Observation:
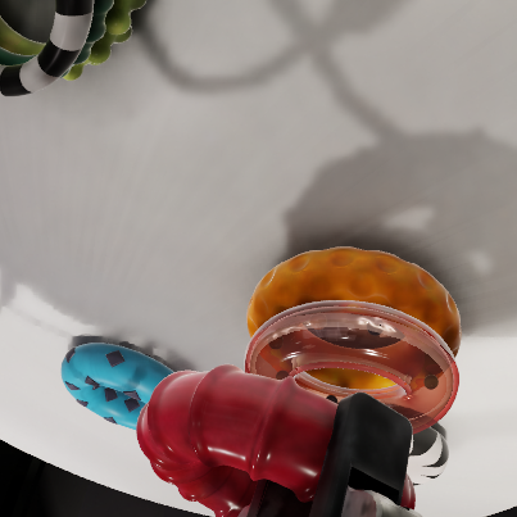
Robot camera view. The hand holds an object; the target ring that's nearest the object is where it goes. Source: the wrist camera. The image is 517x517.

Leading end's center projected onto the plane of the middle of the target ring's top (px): (295,393)
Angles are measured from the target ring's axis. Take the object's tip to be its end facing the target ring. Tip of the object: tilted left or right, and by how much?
Right by 9°
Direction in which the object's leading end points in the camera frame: [0.36, -0.73, 0.58]
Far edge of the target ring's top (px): (336,439)
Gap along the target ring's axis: 16.6 mm
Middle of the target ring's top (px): (346,406)
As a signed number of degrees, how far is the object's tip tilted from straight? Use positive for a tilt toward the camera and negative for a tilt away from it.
-5°
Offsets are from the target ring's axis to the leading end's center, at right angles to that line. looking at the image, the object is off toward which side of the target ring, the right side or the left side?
the left side
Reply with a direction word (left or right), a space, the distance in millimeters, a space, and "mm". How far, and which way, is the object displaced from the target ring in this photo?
left 19.3 mm
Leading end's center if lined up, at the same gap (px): (339,448)
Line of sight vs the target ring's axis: 65°
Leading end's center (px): (286,435)
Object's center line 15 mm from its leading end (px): (271,472)
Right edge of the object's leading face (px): (395,469)
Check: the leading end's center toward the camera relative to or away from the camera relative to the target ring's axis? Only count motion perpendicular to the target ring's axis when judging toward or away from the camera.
Toward
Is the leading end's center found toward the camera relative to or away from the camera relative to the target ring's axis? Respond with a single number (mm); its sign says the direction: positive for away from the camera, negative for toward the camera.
-3.3
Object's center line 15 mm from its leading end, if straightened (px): (277,475)
